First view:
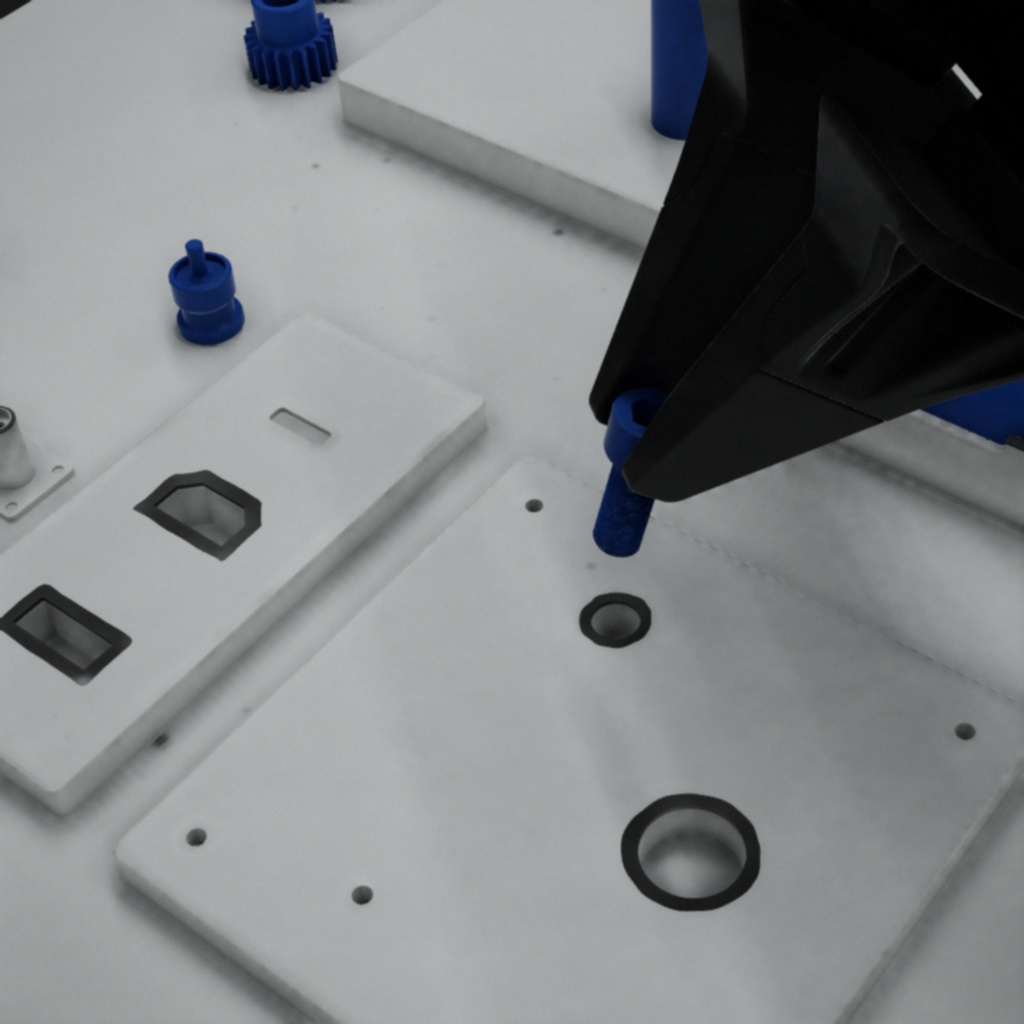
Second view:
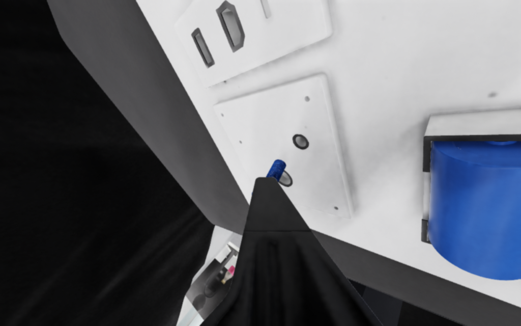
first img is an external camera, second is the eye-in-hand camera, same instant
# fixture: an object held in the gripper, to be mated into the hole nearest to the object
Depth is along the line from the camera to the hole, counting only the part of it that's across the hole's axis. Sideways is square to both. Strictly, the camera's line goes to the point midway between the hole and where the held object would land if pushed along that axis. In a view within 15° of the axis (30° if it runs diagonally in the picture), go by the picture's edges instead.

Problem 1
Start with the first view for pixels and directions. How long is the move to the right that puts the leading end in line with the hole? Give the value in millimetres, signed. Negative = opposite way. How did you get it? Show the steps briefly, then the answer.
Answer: Leading end at (616, 540), hole at (615, 619)
Gap along the axis ≈ 23.8 mm
Pushed straight in, it lands at (618, 630)
Its miss has a component of 2.6 px to the right
Scale that way ≈ 5.67 px/mm
Offset = 2.6 / 5.67 = 0.5 mm
Final answer: -0.5

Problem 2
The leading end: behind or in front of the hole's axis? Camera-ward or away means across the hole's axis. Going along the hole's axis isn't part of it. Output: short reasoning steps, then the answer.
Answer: The first view: leading end at (616, 540), hole at (615, 619)
The second view: leading end at (280, 163), hole at (300, 142)
Let g be the gap along the axis, d the offset away from the first view's camera, and s the offset to the right in the first view
s ≈ 0.5 mm
In the first view it looks 13.2 mm out along the axis: 0.64 g + 0.77 d = 13.2
In the second view it looks 18.6 mm out along the axis: 0.7 g - 0.71 d = 18.6
Solving: g = 23.9 mm, d = -2.7 mm
Final answer: in front

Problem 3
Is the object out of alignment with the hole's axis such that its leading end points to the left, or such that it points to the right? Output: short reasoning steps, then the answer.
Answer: Leading end at (616, 540)
20 mm back along its center line: (640, 453)
If it were straight, that would be at (613, 455)
The difference has a component of 27.3 px to the right
At about 6.32 px/mm, that's 27.3 / 6.32 = 4.3 mm
Its rear end leans asin(4.3 / 20) = 12° that way, so its leading end points to the left
Final answer: left

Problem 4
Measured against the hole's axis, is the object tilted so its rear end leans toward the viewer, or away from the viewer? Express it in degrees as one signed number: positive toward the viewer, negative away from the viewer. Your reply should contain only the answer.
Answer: -2
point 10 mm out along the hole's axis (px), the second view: (292, 149)
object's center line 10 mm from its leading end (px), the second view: (274, 174)
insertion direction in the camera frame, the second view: [0.62, -0.58, 0.53]
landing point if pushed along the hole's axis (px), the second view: (299, 144)

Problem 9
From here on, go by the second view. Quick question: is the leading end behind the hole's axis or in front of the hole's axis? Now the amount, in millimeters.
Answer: behind, 2.6 mm

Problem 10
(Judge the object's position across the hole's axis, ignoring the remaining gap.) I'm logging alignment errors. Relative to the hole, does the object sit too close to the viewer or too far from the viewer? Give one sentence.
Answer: It sits too far from the viewer.
